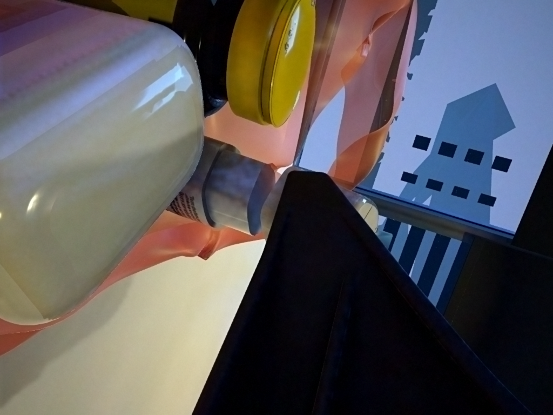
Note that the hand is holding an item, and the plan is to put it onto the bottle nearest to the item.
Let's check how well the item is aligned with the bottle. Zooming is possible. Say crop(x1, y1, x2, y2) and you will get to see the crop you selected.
crop(200, 110, 350, 260)
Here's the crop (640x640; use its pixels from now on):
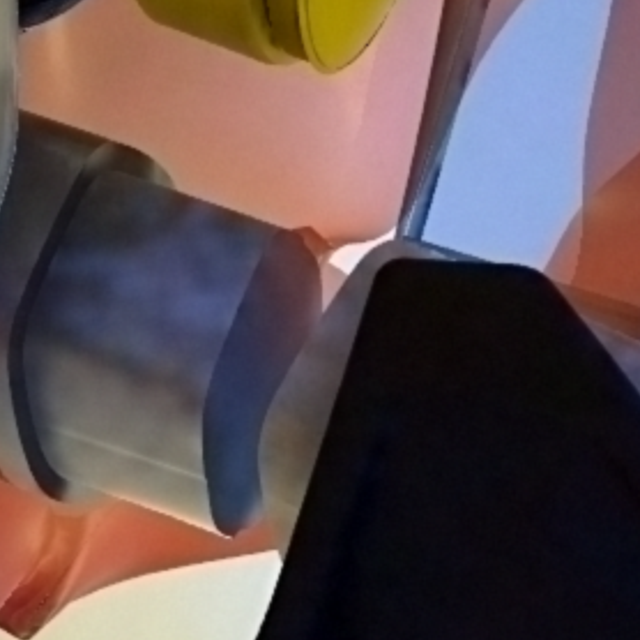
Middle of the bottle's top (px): (268, 393)
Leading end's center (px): (396, 444)
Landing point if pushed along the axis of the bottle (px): (261, 397)
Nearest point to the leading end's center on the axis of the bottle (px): (401, 439)
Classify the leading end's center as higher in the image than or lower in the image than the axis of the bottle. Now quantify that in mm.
Lower, 0.6 mm
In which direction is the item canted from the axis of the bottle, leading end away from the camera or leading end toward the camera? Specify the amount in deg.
Away, 17 deg
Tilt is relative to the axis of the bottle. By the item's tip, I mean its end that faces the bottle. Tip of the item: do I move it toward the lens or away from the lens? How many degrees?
Toward the lens, 17°
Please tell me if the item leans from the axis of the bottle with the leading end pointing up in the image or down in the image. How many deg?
Up, 6 deg
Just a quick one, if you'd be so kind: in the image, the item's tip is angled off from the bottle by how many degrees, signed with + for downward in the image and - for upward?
-6°
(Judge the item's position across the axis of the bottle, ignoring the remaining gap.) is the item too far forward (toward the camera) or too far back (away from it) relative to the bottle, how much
too far forward, 2.0 mm
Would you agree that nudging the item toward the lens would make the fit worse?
Yes
